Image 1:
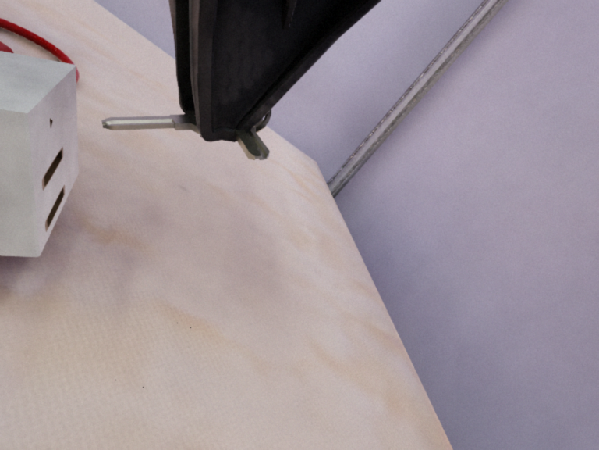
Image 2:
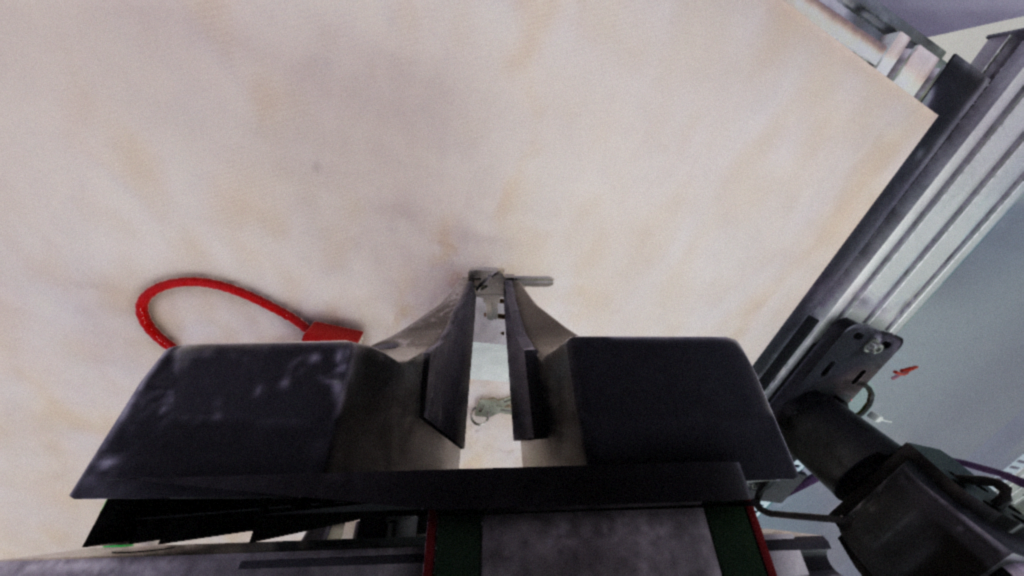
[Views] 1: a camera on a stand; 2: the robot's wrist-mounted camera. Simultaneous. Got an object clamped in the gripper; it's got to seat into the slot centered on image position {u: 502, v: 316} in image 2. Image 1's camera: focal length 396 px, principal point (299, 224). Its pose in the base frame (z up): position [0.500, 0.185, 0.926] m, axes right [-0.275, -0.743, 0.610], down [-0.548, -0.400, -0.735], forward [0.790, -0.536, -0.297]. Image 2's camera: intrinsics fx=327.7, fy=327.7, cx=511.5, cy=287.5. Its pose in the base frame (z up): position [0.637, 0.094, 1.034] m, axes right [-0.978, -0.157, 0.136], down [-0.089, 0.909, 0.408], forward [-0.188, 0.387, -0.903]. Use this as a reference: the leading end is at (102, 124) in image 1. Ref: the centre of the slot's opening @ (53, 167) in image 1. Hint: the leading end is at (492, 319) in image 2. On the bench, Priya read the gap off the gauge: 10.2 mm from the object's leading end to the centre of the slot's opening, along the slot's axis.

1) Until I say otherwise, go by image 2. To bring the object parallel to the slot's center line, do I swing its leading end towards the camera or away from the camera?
towards
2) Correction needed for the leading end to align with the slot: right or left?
right
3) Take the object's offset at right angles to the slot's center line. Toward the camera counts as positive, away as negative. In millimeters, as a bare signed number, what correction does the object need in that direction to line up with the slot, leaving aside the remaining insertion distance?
-11.9
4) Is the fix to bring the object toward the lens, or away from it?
Away from the lens, 11.9 mm.
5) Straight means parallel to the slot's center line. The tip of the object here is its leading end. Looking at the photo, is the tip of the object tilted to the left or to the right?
To the right.
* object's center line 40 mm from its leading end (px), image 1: (244, 120)
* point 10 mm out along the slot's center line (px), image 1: (97, 171)
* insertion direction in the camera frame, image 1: [-0.94, -0.07, -0.34]
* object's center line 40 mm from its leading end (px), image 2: (490, 274)
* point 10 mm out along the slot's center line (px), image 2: (505, 305)
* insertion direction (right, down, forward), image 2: [-0.22, 0.65, 0.72]
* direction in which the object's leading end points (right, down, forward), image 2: [-0.03, 0.56, 0.83]
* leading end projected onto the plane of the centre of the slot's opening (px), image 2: (489, 330)
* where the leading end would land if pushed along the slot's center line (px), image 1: (58, 118)
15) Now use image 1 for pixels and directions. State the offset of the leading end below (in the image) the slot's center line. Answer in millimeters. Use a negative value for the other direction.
-12.5
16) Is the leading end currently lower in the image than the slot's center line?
no
